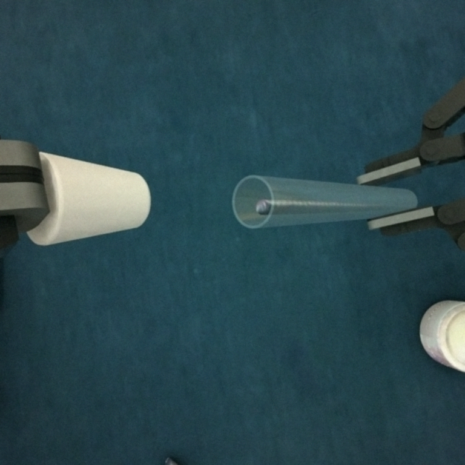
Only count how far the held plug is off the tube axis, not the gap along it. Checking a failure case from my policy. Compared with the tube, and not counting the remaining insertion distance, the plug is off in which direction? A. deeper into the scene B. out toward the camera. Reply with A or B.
B
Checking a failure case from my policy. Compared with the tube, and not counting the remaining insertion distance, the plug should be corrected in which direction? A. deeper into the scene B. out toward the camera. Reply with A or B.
A
